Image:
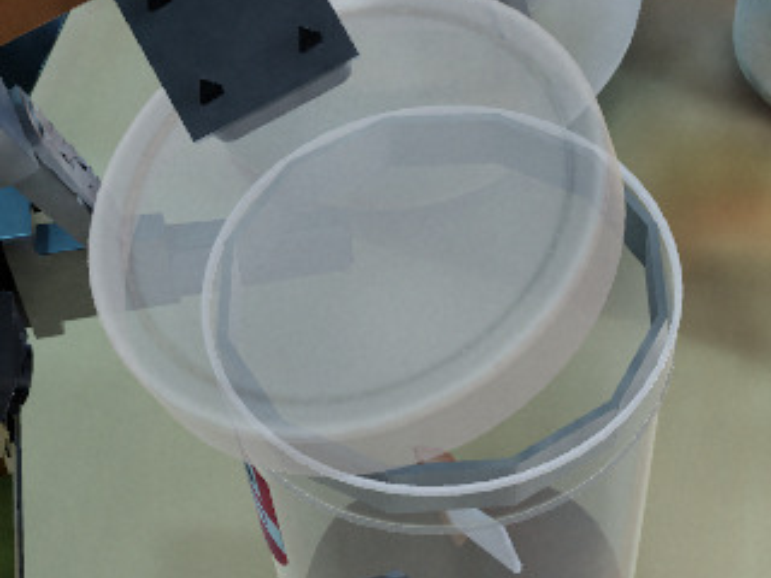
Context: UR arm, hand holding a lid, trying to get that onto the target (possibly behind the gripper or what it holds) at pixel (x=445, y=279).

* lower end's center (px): (374, 236)
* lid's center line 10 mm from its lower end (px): (358, 210)
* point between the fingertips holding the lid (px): (307, 114)
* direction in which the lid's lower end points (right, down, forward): [0.11, 0.54, 0.84]
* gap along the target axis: 17.6 mm
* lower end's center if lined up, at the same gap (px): (442, 225)
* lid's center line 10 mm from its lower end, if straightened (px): (370, 204)
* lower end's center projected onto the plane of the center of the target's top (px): (379, 289)
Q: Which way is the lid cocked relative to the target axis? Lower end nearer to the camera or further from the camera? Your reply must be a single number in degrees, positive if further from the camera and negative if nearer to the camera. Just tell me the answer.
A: 5
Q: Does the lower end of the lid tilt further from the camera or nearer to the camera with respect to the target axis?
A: further
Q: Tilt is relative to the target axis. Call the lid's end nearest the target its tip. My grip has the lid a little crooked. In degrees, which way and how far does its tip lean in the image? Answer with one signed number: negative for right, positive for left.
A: -13°
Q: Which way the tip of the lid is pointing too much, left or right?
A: It points too much to the right.
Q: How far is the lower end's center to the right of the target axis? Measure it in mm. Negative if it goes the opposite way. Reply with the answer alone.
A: -13.0
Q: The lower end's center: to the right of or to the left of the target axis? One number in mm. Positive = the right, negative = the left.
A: -13.0
